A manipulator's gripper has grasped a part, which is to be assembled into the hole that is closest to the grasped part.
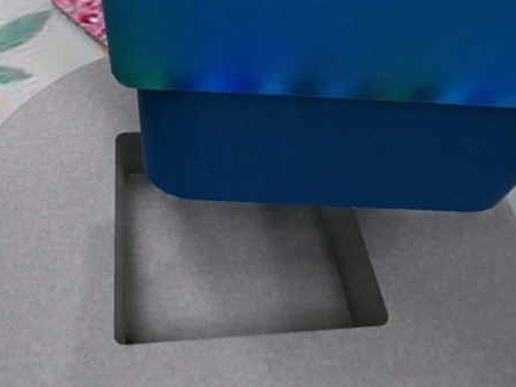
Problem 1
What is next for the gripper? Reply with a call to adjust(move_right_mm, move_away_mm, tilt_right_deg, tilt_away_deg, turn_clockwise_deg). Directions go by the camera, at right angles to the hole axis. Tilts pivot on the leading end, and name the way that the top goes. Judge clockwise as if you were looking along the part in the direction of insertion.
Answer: adjust(-7.0, -11.3, 2, -9, -7)
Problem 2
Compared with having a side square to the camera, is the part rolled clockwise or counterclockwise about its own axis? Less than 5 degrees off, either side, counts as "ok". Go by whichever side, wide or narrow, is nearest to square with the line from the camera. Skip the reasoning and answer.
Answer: Counterclockwise
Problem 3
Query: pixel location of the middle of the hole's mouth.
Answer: (236, 216)
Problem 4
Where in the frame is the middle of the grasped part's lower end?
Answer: (303, 100)
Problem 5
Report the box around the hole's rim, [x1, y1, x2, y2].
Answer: [113, 122, 391, 346]
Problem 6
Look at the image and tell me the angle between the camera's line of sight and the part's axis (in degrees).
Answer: 61 degrees
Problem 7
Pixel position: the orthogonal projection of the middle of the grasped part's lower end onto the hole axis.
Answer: (255, 133)
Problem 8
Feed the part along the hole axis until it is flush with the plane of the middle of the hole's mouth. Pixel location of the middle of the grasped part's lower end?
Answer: (273, 189)
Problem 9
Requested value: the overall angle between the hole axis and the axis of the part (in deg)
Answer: 10 degrees
